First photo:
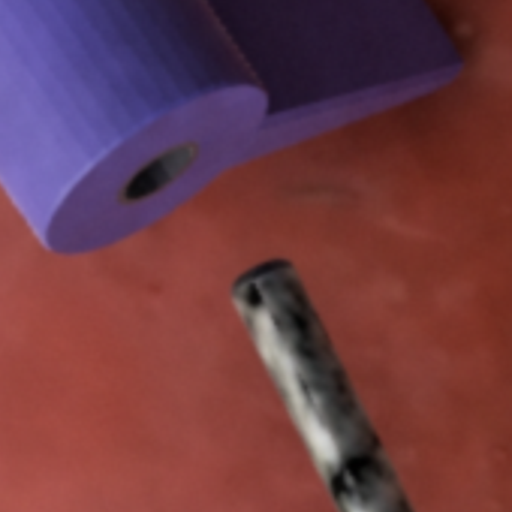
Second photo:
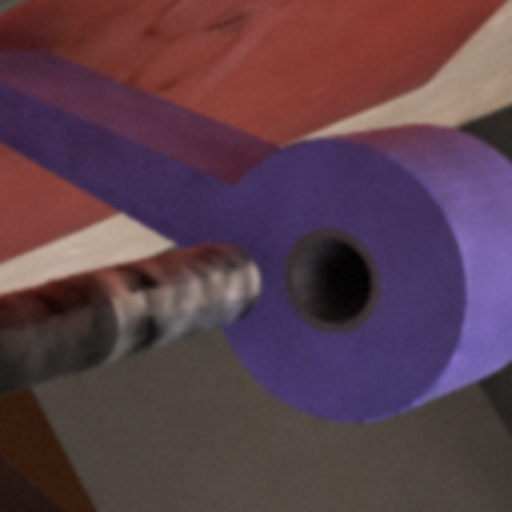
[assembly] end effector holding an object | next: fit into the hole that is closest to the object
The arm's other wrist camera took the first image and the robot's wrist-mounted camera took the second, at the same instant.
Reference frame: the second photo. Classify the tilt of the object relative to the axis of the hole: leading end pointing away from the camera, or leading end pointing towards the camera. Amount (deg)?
8 degrees away

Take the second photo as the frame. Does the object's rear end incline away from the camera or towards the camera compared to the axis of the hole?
Towards

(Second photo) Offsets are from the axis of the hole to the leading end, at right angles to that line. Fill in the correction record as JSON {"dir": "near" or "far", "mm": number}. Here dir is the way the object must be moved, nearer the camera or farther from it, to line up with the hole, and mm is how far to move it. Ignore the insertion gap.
{"dir": "near", "mm": 4}

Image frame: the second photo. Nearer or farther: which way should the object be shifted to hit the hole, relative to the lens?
Nearer
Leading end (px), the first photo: [258, 272]
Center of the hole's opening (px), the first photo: [158, 173]
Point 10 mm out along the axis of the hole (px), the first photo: [204, 240]
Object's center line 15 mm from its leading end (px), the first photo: [310, 376]
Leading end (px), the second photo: [227, 281]
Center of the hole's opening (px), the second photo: [331, 280]
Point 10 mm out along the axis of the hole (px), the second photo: [290, 292]
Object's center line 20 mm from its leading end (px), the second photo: [153, 301]
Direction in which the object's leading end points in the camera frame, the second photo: [0.54, -0.01, 0.84]
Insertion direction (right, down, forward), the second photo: [0.65, -0.05, 0.76]
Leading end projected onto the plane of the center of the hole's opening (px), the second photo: [296, 263]
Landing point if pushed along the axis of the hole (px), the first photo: [185, 165]
